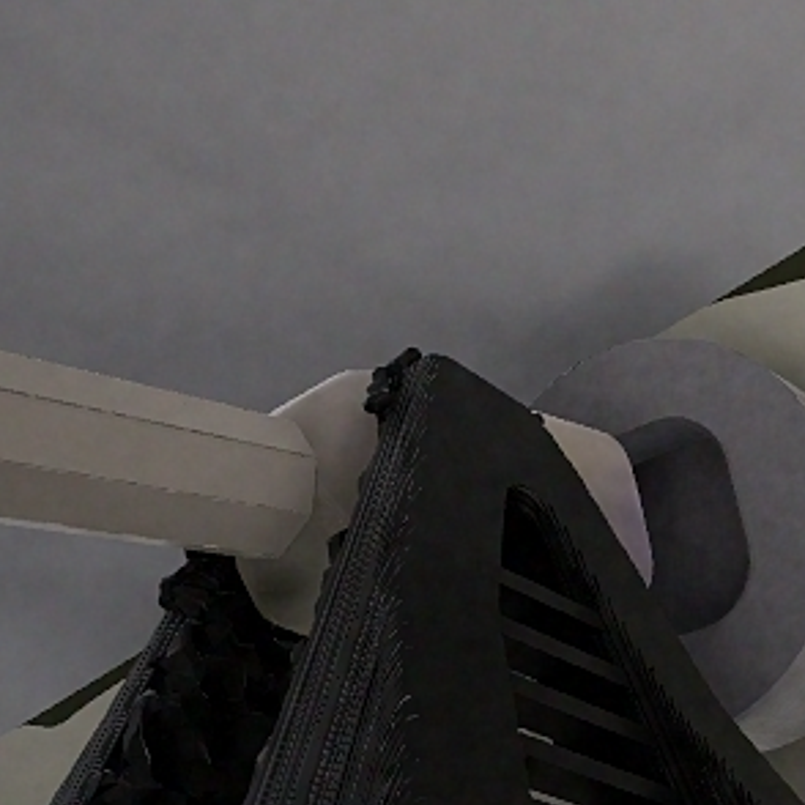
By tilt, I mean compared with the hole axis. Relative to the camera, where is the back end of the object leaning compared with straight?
Away from the camera
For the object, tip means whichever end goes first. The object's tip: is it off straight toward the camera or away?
Toward, by 5.4°.
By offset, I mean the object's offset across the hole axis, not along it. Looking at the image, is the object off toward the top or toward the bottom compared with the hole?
It's off toward the bottom of the image.
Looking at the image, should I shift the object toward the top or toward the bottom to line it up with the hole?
Shift it toward the top of the image.
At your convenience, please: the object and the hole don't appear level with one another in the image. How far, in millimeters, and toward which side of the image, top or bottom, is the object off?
Toward the bottom, 3 mm
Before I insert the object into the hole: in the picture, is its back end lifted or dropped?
Dropped
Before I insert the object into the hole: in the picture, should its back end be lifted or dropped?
Lifted
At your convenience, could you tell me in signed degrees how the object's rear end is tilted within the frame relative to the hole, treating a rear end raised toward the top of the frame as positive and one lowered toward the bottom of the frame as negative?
-3.8°
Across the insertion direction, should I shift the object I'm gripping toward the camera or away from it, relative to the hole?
I should shift it toward the camera.
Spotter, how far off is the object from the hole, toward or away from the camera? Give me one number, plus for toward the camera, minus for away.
-6 mm
